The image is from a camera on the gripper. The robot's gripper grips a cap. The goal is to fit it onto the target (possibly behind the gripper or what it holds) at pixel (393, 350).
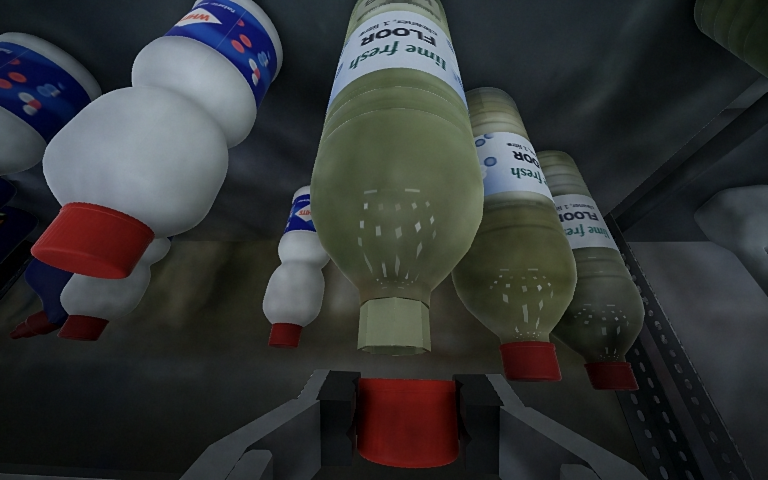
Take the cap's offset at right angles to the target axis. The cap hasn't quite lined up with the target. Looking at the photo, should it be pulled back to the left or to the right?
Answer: It should be pulled back to the left.

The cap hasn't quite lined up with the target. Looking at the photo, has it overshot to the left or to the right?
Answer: It has overshot to the right.

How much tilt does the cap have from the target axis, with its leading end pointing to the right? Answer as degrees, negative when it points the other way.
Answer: -0.3

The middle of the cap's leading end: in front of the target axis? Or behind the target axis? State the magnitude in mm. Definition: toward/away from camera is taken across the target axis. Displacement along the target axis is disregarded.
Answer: Unclear from this view: somewhere between 7 mm in front and 3 mm behind. A closer look or another angle would help.

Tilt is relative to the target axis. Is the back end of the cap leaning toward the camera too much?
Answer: No

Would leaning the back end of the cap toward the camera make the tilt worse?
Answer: No

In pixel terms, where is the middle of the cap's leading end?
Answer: (406, 379)

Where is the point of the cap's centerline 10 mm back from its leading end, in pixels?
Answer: (406, 416)

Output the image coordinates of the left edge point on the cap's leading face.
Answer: (358, 377)

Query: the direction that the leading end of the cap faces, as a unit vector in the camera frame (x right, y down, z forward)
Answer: [0.02, -0.88, 0.47]

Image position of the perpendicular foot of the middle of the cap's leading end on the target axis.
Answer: (393, 379)

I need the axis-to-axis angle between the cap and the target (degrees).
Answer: 3.1
